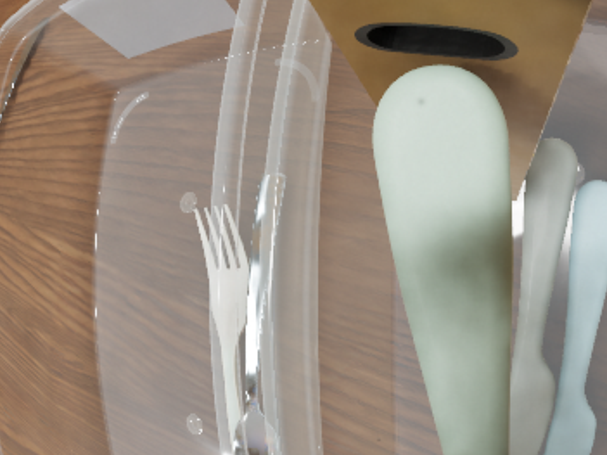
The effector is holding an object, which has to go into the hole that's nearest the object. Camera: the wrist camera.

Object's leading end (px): (430, 66)
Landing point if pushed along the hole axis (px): (435, 46)
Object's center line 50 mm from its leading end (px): (464, 351)
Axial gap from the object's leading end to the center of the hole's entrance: 4.1 mm
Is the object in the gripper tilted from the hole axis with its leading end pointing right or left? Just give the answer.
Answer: Left
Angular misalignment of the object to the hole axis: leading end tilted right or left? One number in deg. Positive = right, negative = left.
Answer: -17
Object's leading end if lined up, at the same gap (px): (429, 61)
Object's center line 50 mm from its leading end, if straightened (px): (379, 363)
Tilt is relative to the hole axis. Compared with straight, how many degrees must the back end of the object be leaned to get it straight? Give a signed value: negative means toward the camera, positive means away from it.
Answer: -8°
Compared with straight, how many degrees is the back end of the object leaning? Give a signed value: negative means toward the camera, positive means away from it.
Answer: +8°
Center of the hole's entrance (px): (434, 40)
